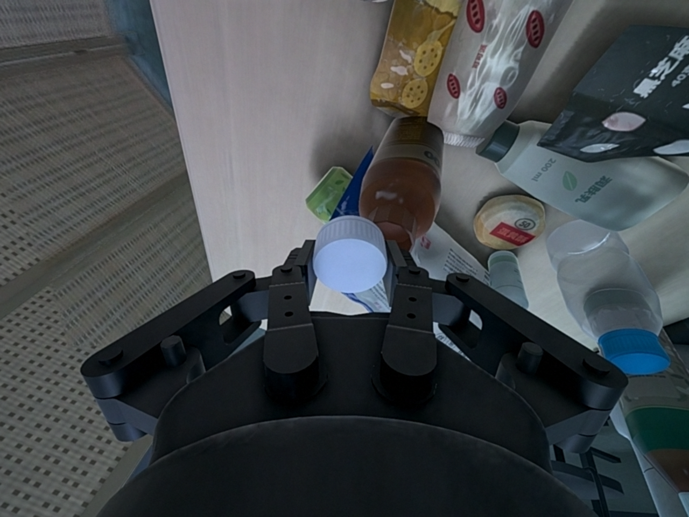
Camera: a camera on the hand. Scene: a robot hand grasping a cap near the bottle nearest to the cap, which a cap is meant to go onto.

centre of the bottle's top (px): (387, 242)
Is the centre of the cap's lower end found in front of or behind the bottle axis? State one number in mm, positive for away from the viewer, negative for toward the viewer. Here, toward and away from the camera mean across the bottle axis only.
-4.7
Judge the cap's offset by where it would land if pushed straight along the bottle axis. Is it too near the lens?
Yes
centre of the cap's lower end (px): (349, 243)
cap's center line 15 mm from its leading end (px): (349, 260)
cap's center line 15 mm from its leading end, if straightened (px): (342, 262)
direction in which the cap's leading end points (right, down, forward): [0.02, -0.64, 0.77]
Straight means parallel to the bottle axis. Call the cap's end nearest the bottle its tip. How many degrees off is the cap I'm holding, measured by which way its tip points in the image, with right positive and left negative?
-14°
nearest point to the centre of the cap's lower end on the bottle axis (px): (381, 260)
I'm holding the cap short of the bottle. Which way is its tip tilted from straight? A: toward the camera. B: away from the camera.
B
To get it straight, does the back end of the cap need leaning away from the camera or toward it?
Away from the camera
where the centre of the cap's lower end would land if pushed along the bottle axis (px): (357, 225)
